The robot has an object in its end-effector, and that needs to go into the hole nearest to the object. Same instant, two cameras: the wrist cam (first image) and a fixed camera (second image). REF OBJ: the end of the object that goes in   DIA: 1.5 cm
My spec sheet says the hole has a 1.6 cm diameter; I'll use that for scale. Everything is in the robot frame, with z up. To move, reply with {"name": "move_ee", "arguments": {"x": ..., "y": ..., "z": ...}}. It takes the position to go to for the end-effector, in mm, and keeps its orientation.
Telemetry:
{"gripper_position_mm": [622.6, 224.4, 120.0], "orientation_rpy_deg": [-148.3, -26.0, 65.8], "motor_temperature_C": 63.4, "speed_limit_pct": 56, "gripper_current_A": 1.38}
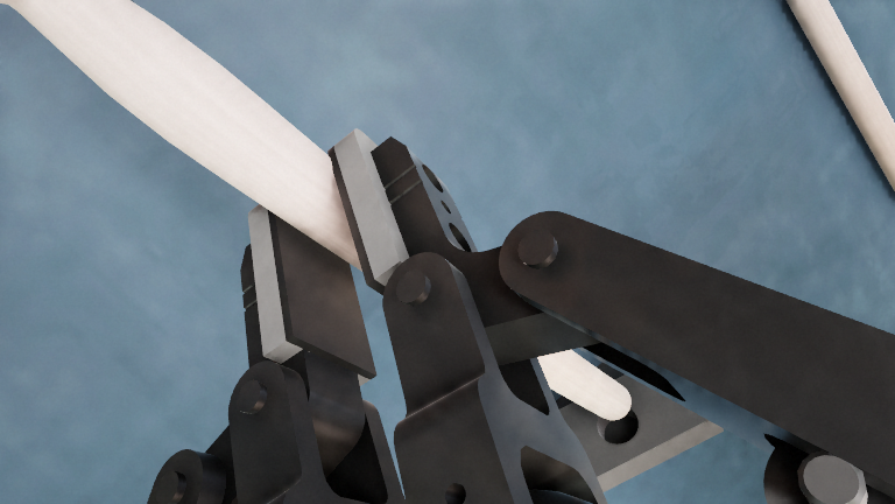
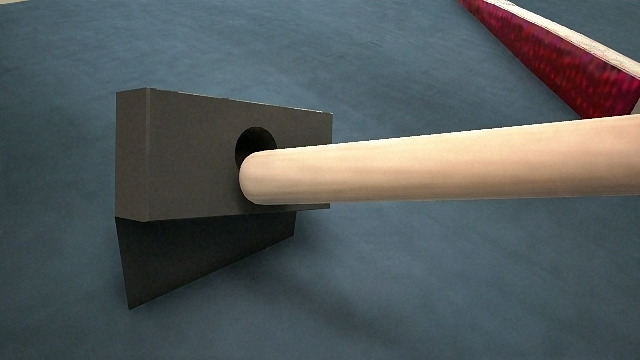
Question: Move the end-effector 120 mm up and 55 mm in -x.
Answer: {"name": "move_ee", "arguments": {"x": 567.6, "y": 224.4, "z": 240.0}}

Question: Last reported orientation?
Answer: [-148.3, -26.0, 65.8]
